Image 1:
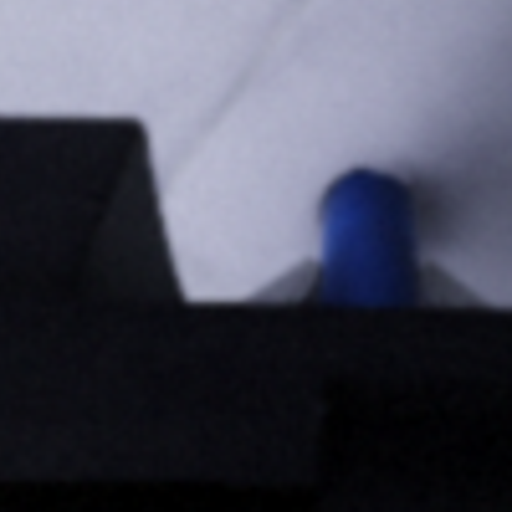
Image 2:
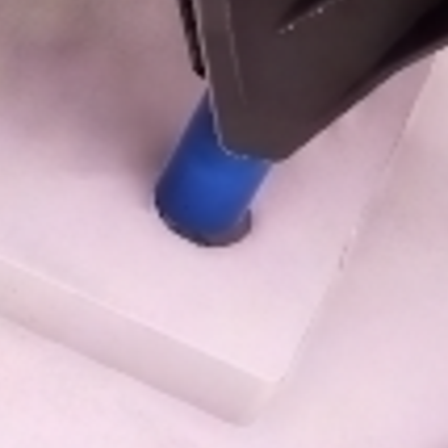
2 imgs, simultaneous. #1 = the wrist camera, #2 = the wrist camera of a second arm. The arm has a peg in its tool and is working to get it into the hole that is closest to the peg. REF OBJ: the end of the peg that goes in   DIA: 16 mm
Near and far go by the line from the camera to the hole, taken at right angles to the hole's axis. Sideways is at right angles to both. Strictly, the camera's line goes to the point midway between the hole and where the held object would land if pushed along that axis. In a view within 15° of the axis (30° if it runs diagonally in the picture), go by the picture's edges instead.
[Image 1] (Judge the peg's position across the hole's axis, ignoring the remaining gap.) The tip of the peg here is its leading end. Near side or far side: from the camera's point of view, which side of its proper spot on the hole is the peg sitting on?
Near side
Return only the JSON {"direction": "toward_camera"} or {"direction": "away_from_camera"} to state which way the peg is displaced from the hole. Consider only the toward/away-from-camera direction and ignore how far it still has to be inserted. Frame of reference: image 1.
{"direction": "toward_camera"}
